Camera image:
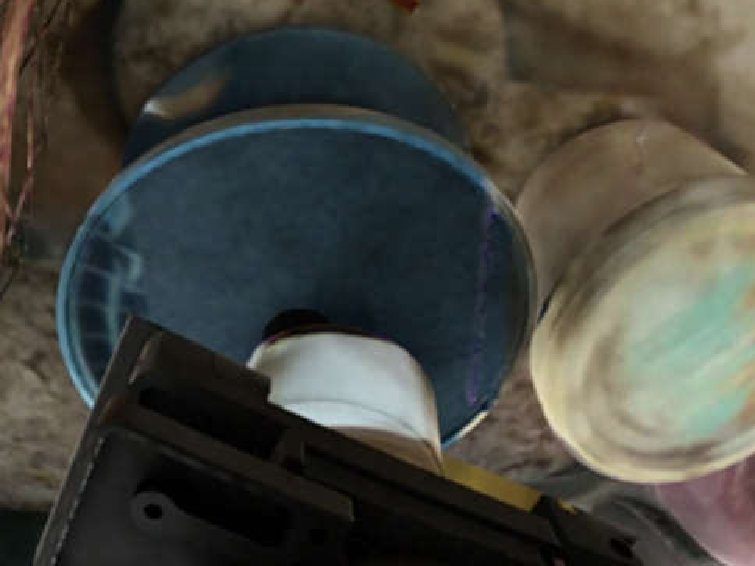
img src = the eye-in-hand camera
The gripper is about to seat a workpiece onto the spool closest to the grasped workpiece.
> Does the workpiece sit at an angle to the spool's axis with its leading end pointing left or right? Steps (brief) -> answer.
Leading end at (337, 399)
10 mm back along its center line: (331, 426)
If it were straight, that would be at (340, 427)
The difference has a component of 8.6 px left
At about 3.84 px/mm, that's 8.6 / 3.84 = 2.2 mm
Its back end leans asin(2.2 / 10) = 13° that way, so its leading end points right
=> right
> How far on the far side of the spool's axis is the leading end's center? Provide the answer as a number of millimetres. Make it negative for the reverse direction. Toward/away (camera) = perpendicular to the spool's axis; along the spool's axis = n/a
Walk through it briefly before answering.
Leading end at (337, 399), spool at (301, 337)
Gap along the axis ≈ 11.8 mm
Pushed straight on, it lands at (333, 370)
Its miss has a component of 35.3 px farther from the camera
Scale that way ≈ 2.68 px/mm
Offset = 35.3 / 2.68 = 13.2 mm
=> 13.2
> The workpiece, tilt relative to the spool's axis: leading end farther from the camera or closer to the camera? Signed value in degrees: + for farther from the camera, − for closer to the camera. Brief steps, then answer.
Leading end at (337, 399)
10 mm back along its center line: (331, 426)
If it were straight, that would be at (340, 427)
The difference has a component of 1.1 px closer to the camera
At about 2.56 px/mm, that's 1.1 / 2.56 = 0.4 mm
Its back end leans asin(0.4 / 10) = 2° that way, so its leading end points farther from the camera
=> 2
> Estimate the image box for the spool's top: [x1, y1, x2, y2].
[68, 124, 527, 482]
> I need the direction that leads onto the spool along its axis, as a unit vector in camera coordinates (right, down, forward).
[-0.10, -0.62, 0.78]
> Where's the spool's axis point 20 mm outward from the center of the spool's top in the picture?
(305, 389)
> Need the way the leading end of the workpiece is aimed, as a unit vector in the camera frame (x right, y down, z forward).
[0.13, -0.59, 0.80]
